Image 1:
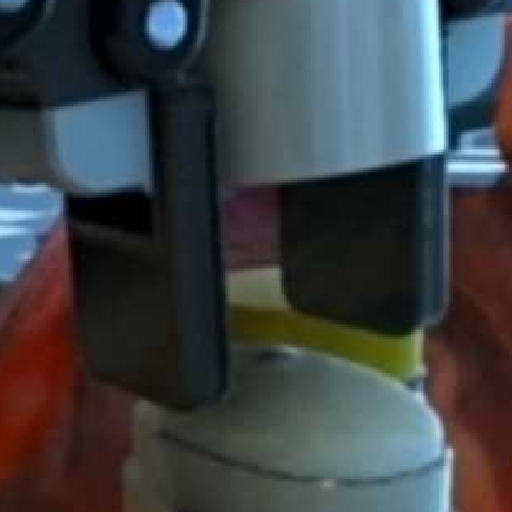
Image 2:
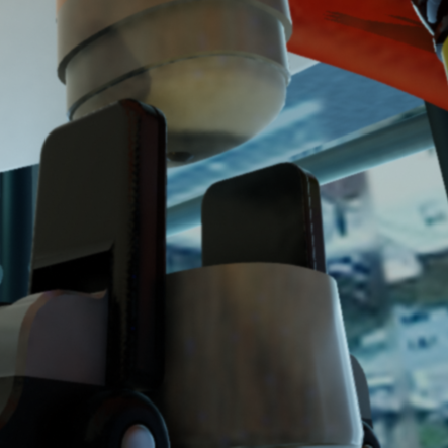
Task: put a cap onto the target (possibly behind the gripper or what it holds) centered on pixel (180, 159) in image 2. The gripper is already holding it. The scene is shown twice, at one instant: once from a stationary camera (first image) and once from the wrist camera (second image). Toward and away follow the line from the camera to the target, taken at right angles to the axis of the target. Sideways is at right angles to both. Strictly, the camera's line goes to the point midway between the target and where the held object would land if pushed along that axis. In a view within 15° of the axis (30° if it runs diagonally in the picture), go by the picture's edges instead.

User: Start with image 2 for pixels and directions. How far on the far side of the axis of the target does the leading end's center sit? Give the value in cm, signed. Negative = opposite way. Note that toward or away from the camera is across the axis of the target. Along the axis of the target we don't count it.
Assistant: -0.4
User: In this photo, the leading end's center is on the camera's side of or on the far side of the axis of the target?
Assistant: camera's side
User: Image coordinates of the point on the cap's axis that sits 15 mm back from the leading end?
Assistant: (199, 417)
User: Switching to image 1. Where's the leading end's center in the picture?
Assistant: (248, 166)
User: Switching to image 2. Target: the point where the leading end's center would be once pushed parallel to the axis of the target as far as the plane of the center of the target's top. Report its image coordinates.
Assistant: (175, 152)
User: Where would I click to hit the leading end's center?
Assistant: (189, 306)
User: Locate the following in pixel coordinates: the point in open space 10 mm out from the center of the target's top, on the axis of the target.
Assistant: (185, 219)
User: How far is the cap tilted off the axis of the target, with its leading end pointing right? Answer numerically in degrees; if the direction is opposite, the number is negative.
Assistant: 0.0
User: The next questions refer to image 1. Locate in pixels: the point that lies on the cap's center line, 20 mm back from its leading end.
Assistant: (233, 1)
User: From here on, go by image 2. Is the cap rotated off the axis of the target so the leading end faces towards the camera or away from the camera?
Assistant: away
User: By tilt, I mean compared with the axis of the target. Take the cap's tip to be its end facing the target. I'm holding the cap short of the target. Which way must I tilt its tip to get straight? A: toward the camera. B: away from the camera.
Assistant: A
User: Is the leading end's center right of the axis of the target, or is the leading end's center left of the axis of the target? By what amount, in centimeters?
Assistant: left, 0.1 cm
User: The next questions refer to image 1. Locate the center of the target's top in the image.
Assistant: (278, 351)
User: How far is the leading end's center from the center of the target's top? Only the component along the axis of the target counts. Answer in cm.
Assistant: 2.4 cm
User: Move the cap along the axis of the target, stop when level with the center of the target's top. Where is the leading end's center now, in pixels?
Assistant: (247, 352)
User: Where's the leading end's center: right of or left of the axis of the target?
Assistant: left
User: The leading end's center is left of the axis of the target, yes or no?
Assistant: yes
